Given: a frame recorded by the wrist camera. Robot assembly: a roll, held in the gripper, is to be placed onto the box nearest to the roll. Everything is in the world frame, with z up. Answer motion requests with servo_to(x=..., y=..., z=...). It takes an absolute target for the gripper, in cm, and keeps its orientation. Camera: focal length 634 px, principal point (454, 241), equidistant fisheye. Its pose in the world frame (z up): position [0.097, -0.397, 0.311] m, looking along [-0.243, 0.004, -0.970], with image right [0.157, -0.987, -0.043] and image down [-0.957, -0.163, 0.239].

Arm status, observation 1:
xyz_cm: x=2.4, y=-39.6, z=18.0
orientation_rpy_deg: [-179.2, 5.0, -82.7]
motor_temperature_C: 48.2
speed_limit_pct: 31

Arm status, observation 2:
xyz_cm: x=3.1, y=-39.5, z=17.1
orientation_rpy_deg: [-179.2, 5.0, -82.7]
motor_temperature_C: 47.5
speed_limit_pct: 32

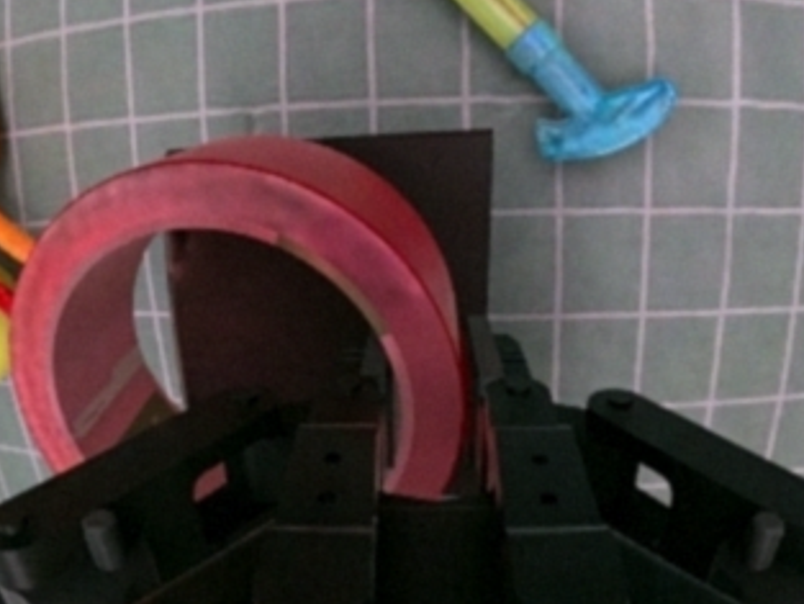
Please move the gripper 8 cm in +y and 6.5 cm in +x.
servo_to(x=9.6, y=-31.5, z=17.1)
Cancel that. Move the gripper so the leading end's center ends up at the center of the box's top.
servo_to(x=2.7, y=-40.7, z=15.8)
